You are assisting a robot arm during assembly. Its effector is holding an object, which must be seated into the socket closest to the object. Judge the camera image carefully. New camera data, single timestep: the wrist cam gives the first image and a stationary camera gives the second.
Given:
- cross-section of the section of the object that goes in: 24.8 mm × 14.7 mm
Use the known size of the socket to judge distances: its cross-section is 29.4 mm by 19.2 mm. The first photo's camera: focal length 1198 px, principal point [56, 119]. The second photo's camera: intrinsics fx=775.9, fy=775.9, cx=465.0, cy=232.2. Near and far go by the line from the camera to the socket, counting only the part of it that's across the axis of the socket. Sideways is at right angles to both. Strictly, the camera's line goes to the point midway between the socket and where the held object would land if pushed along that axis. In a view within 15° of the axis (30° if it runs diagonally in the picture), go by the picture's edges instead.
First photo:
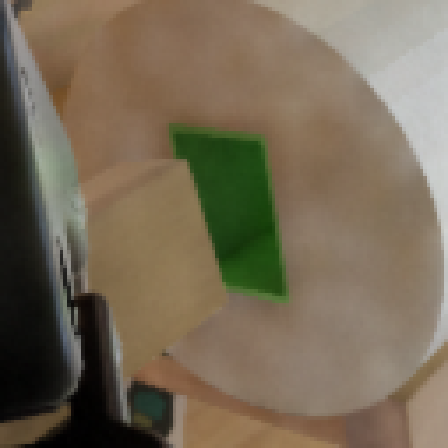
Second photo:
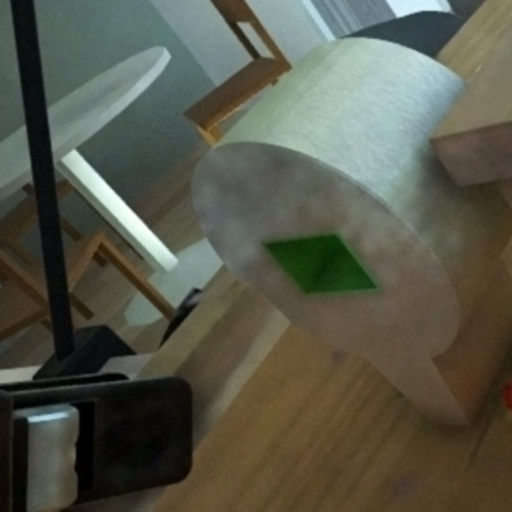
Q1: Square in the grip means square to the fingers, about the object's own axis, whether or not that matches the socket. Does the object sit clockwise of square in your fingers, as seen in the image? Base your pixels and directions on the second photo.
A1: No
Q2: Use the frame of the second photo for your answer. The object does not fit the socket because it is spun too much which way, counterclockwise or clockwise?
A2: counterclockwise
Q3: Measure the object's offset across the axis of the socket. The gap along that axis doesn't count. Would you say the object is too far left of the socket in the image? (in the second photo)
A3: Yes
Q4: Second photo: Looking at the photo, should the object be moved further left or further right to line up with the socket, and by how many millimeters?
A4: Further right, 8.0 mm
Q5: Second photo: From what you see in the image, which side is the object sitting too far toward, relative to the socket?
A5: The left
